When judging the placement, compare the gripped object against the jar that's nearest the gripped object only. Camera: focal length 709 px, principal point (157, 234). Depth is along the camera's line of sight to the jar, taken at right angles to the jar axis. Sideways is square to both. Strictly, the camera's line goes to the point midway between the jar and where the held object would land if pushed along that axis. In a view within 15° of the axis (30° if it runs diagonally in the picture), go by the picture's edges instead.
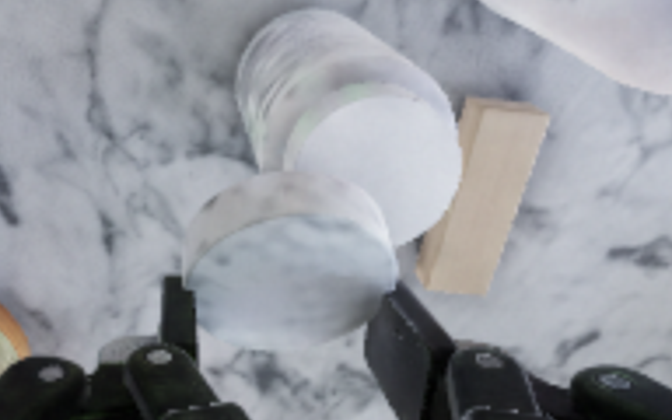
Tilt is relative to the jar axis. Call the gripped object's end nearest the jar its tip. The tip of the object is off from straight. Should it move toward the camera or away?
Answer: away
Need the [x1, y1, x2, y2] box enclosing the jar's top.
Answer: [291, 95, 462, 251]
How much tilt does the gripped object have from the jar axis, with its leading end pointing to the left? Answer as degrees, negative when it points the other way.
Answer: -9
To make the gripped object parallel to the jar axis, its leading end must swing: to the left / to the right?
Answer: left
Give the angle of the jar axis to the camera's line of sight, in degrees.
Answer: 27
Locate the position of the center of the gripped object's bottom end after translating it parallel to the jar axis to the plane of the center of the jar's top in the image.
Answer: (273, 221)
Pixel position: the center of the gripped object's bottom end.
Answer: (281, 246)
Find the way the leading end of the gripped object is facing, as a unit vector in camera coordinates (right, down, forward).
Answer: [0.00, -0.70, 0.72]
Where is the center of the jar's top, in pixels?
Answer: (376, 177)
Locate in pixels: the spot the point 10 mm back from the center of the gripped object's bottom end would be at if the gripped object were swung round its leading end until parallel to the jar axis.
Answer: (288, 266)
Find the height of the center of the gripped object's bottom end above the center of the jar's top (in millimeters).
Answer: 13.8
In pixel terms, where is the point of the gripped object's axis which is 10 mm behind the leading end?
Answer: (287, 278)
